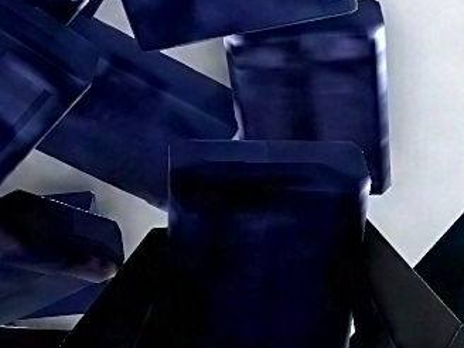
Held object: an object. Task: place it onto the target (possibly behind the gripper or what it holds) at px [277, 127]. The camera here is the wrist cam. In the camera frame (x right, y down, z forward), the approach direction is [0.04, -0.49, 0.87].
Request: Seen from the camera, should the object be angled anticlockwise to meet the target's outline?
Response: Yes
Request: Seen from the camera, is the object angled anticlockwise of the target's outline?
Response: No
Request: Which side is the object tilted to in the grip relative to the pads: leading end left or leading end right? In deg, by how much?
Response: left, 2°
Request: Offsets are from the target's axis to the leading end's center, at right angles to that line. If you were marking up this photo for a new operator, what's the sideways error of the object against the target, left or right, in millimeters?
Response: Left, 3.3 mm
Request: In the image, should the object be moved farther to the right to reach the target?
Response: Yes
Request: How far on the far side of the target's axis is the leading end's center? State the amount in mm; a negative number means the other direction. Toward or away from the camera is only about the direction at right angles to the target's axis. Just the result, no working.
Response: 1.9
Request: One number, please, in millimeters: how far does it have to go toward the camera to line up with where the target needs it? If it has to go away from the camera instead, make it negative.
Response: +1.9 mm
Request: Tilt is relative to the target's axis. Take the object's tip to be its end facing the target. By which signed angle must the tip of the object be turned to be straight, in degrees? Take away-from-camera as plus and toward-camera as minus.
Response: -5°
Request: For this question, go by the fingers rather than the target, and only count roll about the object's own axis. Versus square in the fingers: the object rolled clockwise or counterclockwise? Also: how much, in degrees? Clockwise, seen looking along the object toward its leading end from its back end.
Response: clockwise, 6°
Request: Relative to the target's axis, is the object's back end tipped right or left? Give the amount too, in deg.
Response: right, 5°
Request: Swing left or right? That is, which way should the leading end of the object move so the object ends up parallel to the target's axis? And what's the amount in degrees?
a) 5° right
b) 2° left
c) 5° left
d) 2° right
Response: a
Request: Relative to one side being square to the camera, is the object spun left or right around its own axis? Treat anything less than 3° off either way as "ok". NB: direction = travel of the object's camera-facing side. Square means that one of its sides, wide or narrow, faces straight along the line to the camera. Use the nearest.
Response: right
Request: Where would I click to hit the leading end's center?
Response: [257, 239]
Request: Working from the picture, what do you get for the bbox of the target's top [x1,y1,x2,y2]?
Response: [229, 37, 319, 205]
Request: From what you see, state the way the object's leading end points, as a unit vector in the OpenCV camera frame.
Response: [-0.05, -0.41, 0.91]
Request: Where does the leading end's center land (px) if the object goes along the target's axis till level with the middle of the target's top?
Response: [261, 133]
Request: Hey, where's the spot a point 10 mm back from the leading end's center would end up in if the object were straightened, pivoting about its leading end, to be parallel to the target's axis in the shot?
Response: [255, 282]
